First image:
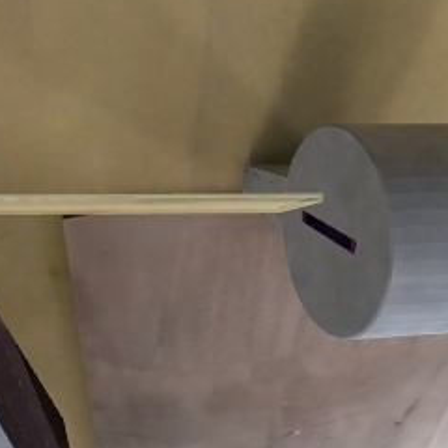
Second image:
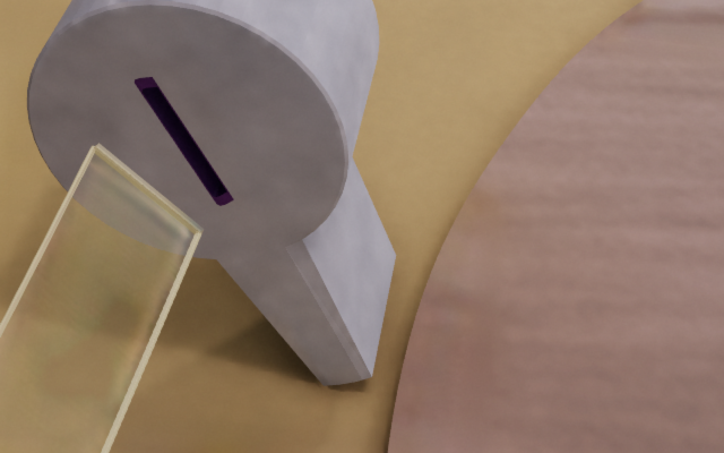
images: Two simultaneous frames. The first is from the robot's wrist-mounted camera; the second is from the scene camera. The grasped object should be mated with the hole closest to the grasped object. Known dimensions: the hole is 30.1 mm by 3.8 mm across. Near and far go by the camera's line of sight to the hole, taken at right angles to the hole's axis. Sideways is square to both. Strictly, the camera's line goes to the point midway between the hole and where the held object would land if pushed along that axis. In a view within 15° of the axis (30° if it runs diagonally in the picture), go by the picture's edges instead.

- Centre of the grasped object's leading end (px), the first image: (303, 203)
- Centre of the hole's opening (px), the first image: (326, 230)
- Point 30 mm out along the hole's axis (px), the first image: (236, 233)
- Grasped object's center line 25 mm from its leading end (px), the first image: (229, 203)
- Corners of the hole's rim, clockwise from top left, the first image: (305, 212), (351, 239), (350, 251), (304, 222)
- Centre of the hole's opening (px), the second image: (185, 143)
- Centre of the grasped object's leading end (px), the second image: (149, 185)
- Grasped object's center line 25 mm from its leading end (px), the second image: (109, 269)
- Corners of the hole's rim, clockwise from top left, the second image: (140, 90), (156, 85), (228, 193), (213, 197)
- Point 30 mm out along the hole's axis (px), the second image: (144, 242)
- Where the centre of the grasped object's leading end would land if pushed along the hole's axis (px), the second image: (159, 162)
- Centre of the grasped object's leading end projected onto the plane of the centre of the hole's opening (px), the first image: (324, 202)
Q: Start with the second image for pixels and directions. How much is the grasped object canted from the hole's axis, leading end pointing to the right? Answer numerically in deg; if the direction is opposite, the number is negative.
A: 1
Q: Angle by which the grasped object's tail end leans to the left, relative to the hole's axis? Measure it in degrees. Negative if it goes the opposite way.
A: 1
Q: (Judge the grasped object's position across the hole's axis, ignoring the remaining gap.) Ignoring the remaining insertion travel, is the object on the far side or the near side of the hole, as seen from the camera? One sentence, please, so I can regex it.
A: It is on the far side.
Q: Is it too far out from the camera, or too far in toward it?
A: Too far out from the camera, 8 mm.
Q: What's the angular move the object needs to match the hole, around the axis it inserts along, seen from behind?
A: 22 degrees clockwise
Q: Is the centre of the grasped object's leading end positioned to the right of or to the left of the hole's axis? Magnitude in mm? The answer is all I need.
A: Left, 3 mm
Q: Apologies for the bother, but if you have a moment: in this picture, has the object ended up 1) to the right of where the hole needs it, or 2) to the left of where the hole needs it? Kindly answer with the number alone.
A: 2
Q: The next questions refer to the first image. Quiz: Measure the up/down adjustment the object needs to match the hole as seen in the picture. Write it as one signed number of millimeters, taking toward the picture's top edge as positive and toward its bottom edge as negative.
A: -9 mm
